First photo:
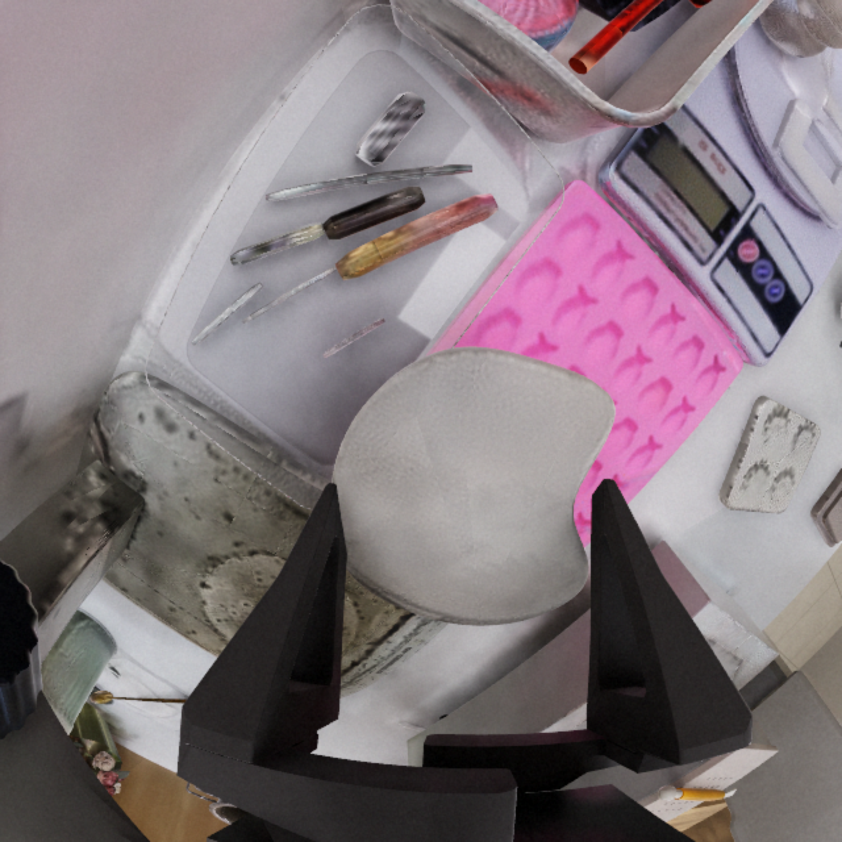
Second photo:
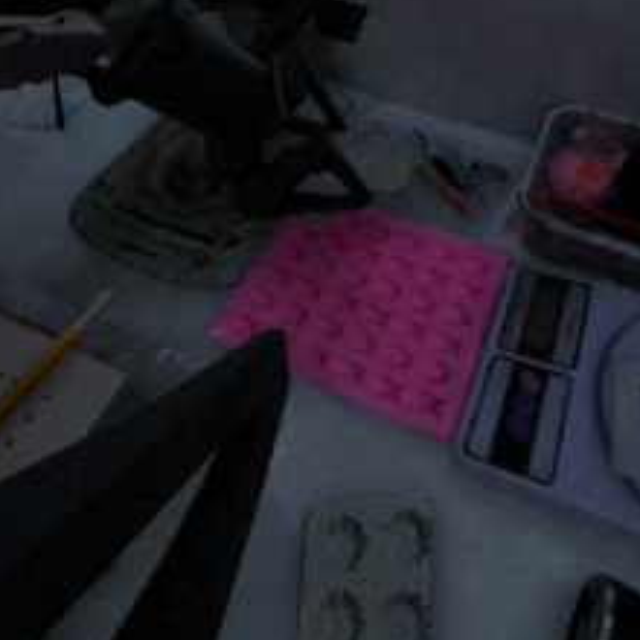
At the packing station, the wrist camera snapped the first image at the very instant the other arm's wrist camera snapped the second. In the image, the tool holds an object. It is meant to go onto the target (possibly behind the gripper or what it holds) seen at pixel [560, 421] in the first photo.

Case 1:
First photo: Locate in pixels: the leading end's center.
(479, 501)
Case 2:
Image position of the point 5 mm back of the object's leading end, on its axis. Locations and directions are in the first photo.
(479, 511)
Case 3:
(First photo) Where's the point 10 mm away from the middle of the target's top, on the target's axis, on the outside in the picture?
(567, 429)
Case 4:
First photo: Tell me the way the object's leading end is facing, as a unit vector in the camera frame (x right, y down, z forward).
[0.10, -0.39, 0.92]
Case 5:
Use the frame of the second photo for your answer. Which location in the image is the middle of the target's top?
(364, 293)
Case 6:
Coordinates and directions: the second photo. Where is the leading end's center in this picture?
(347, 174)
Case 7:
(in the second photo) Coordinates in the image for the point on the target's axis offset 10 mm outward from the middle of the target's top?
(363, 287)
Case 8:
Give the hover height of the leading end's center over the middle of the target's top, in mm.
79.3
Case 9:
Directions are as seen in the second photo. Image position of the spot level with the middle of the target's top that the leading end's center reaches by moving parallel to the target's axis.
(359, 231)
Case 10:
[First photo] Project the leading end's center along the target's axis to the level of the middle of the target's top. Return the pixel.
(450, 410)
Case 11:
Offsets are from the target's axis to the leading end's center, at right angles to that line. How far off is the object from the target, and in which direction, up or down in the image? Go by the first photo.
6.6 mm up
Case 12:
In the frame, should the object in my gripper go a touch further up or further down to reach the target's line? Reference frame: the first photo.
down
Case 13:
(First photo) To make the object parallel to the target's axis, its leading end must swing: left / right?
Left
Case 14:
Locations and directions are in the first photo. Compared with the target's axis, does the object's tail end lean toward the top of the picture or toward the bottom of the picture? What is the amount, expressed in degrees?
1 deg down
